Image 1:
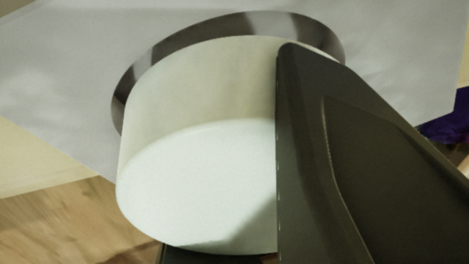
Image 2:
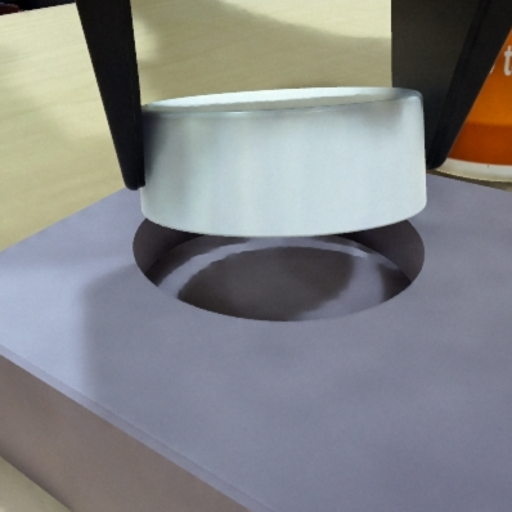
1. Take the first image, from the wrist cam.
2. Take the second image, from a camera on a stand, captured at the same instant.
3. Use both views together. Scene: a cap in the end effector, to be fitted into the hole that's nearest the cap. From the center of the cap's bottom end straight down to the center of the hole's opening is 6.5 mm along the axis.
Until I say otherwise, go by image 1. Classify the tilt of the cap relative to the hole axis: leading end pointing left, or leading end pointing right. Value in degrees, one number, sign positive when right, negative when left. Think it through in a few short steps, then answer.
Leading end at (243, 124)
10 mm back along its center line: (246, 168)
If it were straight, that would be at (258, 170)
The difference has a component of 10.8 px left
At about 5.62 px/mm, that's 10.8 / 5.62 = 1.9 mm
Its back end leans asin(1.9 / 10) = 11° that way, so its leading end points right
Answer: 11

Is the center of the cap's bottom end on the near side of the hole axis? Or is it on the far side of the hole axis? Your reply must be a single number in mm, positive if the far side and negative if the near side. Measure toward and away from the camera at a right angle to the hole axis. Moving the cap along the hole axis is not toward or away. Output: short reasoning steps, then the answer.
Image 1: leading end at (243, 124), hole at (231, 99)
Image 2: leading end at (278, 202), hole at (273, 237)
Let g be the gap along the axis, d the offset away from image 1's camera, and s the offset to the right in image 1
s ≈ 0.8 mm
In image 1 it looks 5.2 mm out along the axis: 0.83 g + 0.55 d = 5.2
In image 2 it looks 5.6 mm out along the axis: 0.88 g - 0.36 d - 0.32 s = 5.6
Solving: g = 6.5 mm, d = -0.4 mm
Answer: -0.4

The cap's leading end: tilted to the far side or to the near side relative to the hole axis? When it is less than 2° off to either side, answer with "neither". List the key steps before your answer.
Leading end at (243, 124)
10 mm back along its center line: (246, 168)
If it were straight, that would be at (258, 170)
The difference has a component of 3.6 px to the near side
At about 2.36 px/mm, that's 3.6 / 2.36 = 1.5 mm
Its back end leans asin(1.5 / 10) = 9° that way, so its leading end points to the far side
Answer: Far side

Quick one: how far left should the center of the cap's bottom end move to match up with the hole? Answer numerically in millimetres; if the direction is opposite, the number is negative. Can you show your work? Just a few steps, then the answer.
Leading end at (243, 124), hole at (231, 99)
Gap along the axis ≈ 6.5 mm
Pushed straight in, it lands at (235, 96)
Its miss has a component of 3.9 px right
Scale that way ≈ 5.09 px/mm
Offset = 3.9 / 5.09 = 0.8 mm
Answer: 0.8
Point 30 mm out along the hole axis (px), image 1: (277, 243)
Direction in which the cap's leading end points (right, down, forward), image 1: [-0.04, -0.79, 0.61]
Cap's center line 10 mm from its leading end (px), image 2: (275, 141)
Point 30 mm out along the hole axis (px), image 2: (272, 61)
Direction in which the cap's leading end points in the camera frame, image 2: [0.07, 0.99, 0.12]
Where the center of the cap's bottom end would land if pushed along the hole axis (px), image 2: (278, 238)
